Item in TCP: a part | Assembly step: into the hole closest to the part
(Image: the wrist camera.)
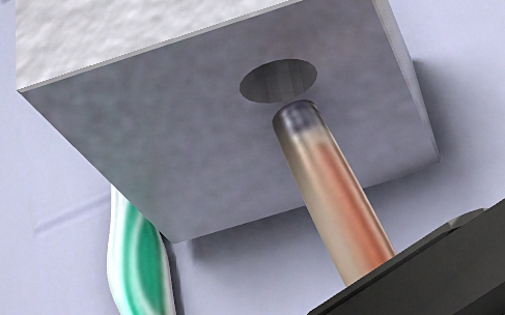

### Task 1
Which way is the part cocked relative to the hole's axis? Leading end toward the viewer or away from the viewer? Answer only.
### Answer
Away
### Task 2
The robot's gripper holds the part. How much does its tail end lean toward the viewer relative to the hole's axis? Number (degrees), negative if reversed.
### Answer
7
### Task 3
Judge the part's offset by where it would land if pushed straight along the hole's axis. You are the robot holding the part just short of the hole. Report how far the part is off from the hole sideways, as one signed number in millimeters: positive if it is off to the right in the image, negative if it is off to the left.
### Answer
+1.6 mm
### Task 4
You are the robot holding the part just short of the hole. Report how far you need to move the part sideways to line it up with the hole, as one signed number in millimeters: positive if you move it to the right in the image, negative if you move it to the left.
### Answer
-1.6 mm
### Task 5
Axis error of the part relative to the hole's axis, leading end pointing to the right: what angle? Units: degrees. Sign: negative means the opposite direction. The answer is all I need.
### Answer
-12
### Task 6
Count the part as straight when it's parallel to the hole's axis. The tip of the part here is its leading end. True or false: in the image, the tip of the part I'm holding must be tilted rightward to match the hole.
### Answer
True
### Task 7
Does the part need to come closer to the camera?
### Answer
Yes.
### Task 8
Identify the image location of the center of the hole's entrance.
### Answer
[278, 81]
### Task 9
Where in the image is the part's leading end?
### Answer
[294, 116]
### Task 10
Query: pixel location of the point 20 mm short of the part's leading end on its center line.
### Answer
[334, 195]
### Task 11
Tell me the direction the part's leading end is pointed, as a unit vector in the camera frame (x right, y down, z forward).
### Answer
[-0.34, -0.64, 0.69]
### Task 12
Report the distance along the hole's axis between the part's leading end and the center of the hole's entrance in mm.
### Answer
3.1 mm
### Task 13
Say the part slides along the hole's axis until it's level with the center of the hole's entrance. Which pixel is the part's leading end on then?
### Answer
[291, 102]
